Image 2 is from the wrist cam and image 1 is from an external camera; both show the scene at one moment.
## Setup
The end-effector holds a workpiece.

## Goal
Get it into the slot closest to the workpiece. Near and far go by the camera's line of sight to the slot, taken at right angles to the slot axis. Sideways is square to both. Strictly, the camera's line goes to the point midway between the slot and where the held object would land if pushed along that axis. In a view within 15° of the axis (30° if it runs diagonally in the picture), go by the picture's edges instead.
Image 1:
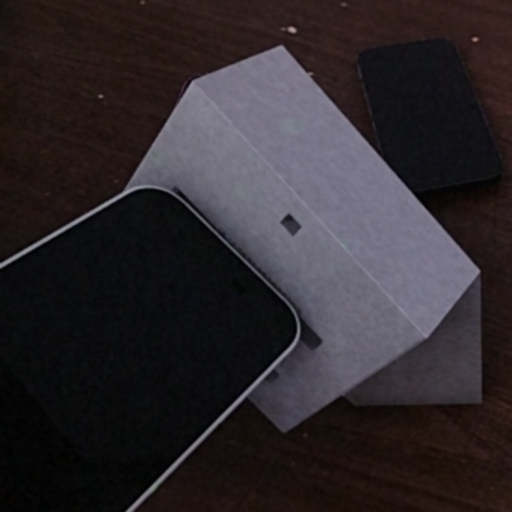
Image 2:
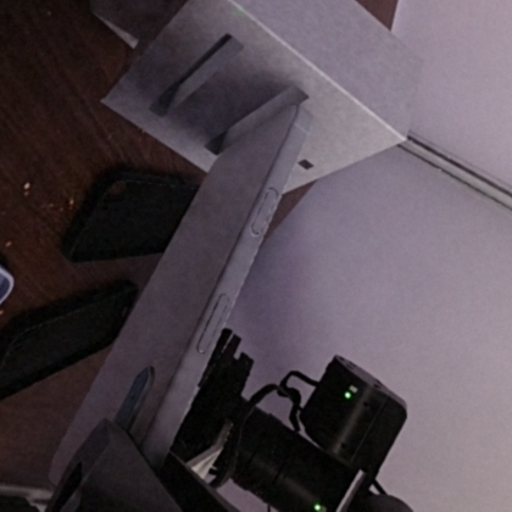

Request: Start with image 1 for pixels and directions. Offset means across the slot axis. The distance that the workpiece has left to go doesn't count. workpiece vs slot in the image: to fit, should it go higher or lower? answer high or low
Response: low
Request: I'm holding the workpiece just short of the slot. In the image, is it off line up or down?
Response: up
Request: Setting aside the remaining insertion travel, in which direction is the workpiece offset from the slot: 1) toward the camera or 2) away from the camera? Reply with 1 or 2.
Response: 1
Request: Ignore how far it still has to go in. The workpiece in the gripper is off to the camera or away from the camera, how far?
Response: To the camera, 4 mm.
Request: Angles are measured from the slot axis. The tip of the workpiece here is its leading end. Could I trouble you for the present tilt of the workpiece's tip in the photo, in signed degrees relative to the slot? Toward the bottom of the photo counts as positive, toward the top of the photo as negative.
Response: -2°
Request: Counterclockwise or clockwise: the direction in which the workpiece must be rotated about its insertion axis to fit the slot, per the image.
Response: clockwise
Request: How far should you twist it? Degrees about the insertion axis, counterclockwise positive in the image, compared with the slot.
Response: -2
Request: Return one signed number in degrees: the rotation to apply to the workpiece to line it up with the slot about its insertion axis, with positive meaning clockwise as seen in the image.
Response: 2
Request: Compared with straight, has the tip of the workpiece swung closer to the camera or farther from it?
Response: closer
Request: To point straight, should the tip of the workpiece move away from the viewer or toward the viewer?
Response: away
